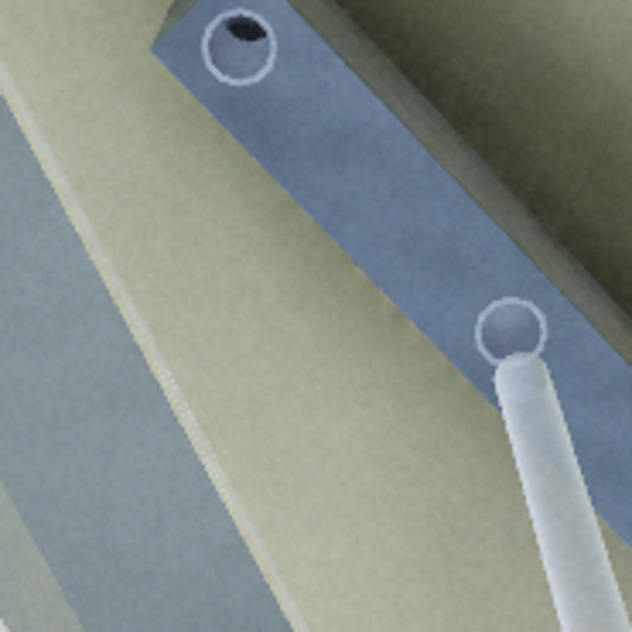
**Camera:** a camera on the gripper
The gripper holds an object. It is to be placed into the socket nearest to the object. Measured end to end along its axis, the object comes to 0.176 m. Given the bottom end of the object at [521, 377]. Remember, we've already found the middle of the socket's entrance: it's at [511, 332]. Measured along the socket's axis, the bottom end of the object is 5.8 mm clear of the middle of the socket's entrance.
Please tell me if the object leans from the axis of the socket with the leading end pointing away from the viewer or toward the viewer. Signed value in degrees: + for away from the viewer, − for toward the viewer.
-6.2
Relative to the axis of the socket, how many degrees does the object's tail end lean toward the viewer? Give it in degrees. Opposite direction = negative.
-6.2
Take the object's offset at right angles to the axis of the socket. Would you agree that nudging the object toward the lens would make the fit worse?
No
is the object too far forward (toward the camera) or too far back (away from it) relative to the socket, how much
too far back, 3.5 mm
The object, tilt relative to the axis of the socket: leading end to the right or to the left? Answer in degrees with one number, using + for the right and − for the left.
-2.6
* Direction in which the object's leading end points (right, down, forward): [0.00, -0.52, 0.85]
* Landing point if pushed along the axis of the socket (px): [518, 362]
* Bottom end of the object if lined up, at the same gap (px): [513, 347]
